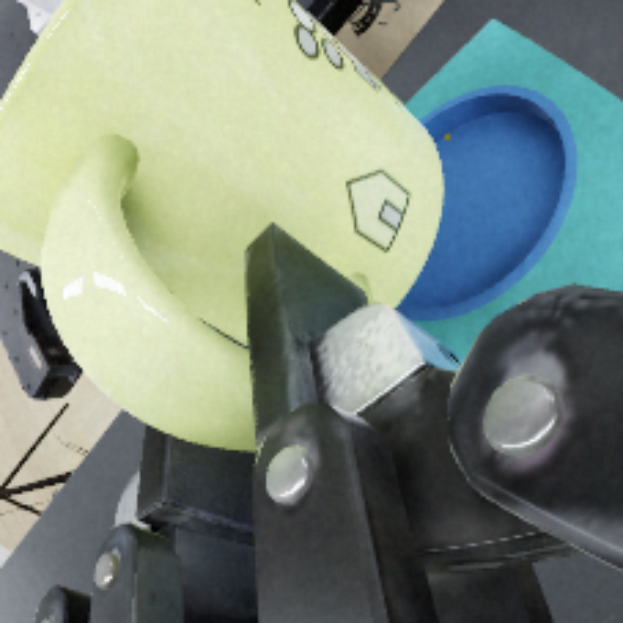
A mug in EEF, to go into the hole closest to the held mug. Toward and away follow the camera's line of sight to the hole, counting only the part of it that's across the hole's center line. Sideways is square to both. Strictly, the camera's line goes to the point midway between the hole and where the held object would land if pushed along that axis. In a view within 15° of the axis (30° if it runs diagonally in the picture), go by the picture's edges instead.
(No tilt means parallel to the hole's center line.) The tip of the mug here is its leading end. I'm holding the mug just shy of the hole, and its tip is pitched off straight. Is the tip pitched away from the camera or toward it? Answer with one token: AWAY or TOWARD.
AWAY
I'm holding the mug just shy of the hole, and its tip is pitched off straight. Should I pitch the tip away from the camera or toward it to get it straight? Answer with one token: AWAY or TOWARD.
TOWARD
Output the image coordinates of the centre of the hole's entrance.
[452, 191]
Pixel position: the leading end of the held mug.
[324, 225]
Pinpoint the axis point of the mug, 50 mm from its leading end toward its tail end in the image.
[192, 143]
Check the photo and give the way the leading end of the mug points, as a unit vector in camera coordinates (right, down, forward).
[0.68, 0.45, 0.58]
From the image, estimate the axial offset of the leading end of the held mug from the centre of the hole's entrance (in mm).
36.9 mm
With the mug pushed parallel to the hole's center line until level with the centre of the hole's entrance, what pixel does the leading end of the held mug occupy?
[399, 275]
